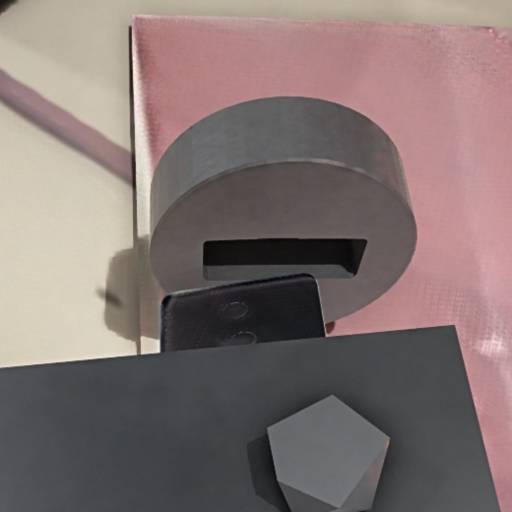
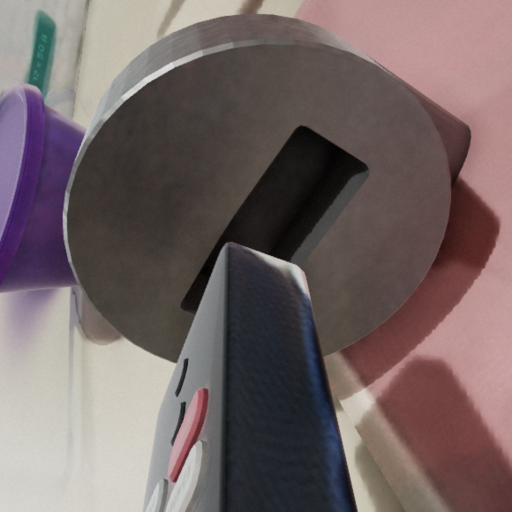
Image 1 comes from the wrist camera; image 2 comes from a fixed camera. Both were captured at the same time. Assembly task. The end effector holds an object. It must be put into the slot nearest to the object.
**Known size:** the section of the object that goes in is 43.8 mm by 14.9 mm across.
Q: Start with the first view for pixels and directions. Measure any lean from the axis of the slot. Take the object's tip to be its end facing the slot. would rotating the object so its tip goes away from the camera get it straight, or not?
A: no

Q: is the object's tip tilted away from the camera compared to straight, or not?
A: yes

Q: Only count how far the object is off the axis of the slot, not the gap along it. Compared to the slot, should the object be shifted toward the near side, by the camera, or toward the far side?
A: Toward the far side, 5.8 mm.

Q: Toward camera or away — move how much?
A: 5.8 mm away from the camera.

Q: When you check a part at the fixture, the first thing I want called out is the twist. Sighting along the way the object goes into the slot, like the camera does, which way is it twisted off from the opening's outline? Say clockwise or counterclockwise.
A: counterclockwise

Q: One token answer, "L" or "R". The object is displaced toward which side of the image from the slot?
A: L

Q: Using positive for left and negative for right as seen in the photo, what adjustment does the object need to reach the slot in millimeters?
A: -13.3 mm
